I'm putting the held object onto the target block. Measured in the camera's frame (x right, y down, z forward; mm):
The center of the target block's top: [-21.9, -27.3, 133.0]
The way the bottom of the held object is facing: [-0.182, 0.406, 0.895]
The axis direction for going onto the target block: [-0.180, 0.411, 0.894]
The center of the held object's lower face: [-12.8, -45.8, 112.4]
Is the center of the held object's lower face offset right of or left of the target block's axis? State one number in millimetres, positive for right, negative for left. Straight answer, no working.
4
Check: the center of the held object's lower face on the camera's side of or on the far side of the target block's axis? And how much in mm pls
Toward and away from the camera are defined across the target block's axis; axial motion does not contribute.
8 mm to the far side
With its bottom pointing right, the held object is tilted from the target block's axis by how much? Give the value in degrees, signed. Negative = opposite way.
0
